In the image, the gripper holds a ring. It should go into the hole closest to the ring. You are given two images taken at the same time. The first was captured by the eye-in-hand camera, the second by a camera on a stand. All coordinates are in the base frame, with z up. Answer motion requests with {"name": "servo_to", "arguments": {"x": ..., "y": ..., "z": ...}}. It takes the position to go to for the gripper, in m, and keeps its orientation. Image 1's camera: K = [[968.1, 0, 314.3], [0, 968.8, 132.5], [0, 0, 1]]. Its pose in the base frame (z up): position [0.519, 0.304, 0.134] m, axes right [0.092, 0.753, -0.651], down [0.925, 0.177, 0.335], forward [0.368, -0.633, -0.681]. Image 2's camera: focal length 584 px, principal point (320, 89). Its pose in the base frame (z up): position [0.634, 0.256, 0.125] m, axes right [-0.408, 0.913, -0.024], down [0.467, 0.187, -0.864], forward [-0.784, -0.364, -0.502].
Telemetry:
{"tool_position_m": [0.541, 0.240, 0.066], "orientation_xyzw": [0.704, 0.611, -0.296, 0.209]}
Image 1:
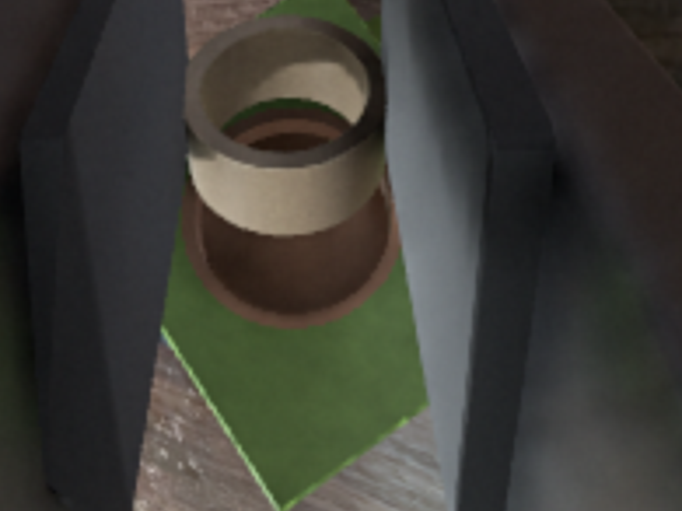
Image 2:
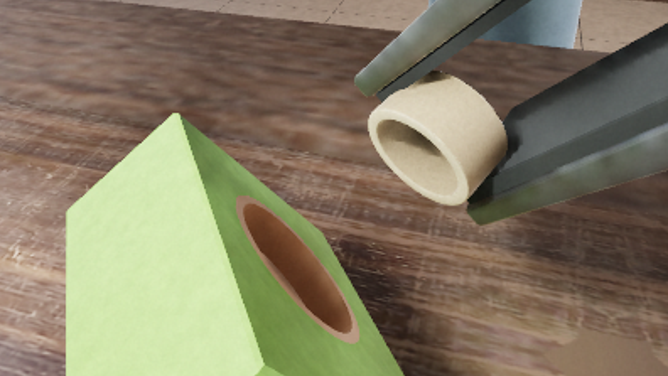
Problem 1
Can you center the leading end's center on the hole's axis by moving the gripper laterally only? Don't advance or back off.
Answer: {"name": "servo_to", "arguments": {"x": 0.542, "y": 0.240, "z": 0.067}}

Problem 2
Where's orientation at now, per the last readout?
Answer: [0.704, 0.611, -0.296, 0.209]
